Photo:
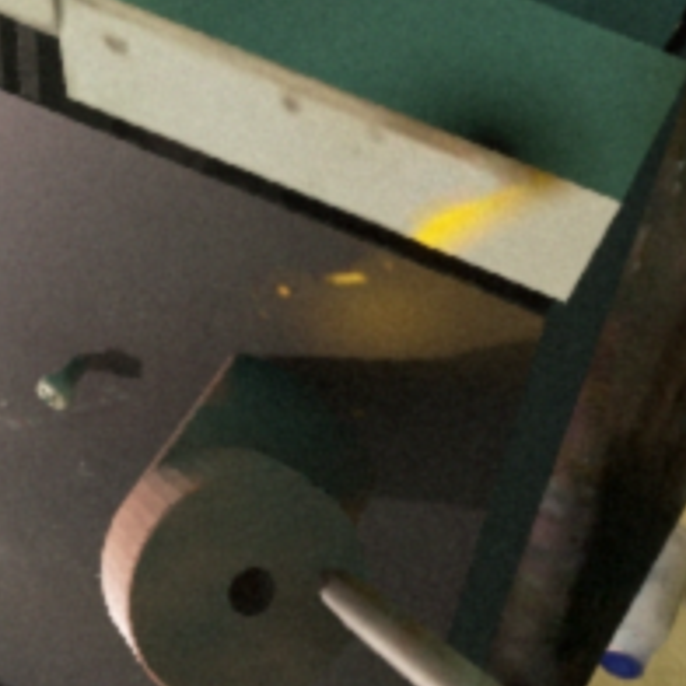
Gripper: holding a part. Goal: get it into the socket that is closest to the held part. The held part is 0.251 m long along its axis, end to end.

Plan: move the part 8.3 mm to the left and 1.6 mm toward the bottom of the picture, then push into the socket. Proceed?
Yes. It's already straight, so go ahead.
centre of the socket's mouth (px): (251, 591)
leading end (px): (322, 574)
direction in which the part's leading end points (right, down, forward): [-0.44, -0.05, 0.89]
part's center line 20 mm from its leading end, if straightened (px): (376, 617)
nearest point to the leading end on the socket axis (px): (256, 595)
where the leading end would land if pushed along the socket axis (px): (317, 570)
